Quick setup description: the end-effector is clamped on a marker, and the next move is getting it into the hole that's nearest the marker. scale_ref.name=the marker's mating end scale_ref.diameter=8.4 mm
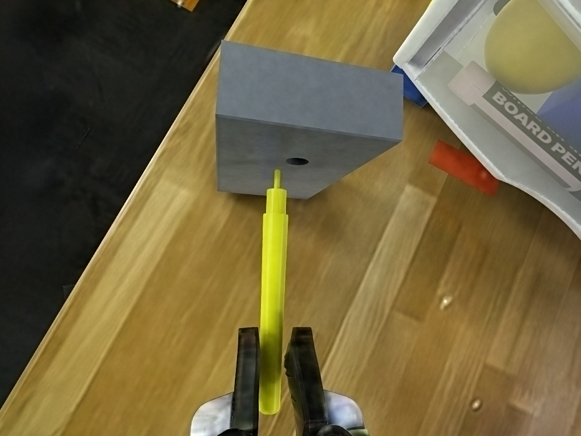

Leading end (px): (277, 169)
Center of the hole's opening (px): (296, 161)
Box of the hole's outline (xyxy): [285, 157, 308, 165]
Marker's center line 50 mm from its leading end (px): (273, 285)
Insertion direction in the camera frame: [0.05, -0.99, 0.12]
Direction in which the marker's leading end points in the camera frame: [0.03, -0.99, 0.15]
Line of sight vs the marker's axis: 73°
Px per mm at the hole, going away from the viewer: 0.7
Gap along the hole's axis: 4.7 mm
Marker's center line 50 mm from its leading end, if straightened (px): (271, 284)
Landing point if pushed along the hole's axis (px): (278, 158)
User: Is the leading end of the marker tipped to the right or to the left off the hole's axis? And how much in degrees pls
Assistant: Left, 1°
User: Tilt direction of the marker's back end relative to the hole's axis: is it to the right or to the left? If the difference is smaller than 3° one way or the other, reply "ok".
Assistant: ok
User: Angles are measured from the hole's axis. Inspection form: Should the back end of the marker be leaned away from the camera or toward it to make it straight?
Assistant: The back end should be leaned 2° away from the camera.
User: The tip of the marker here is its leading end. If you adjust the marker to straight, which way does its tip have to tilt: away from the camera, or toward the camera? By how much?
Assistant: Toward the camera, 2 degrees
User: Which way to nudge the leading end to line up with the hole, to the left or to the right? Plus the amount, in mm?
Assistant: Right, 8.5 mm
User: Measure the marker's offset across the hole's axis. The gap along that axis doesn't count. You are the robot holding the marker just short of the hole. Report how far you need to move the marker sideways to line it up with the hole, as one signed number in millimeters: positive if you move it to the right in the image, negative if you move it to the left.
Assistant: +8.5 mm
